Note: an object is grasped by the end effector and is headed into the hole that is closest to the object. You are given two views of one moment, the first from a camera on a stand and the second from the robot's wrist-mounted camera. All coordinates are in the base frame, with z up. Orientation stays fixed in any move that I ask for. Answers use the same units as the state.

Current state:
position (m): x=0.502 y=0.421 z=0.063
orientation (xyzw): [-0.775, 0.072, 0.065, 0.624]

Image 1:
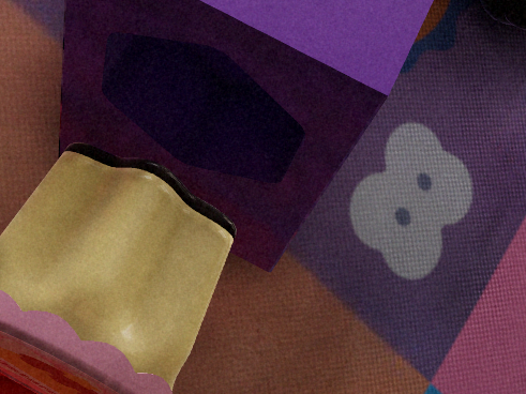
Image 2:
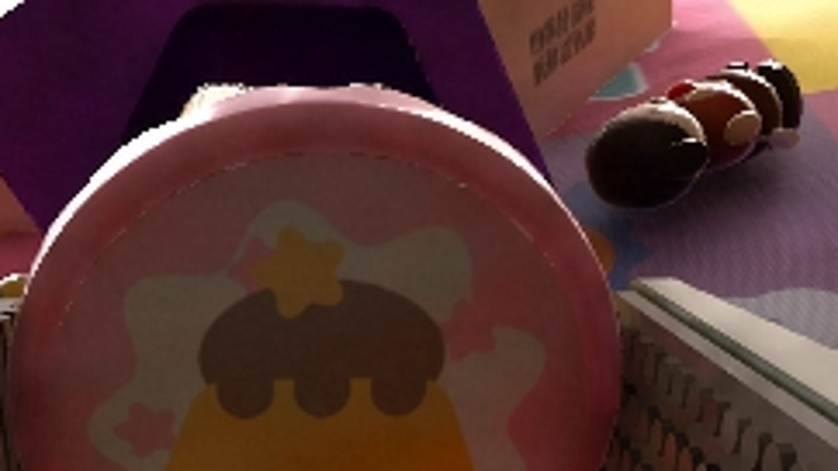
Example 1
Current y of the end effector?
0.421
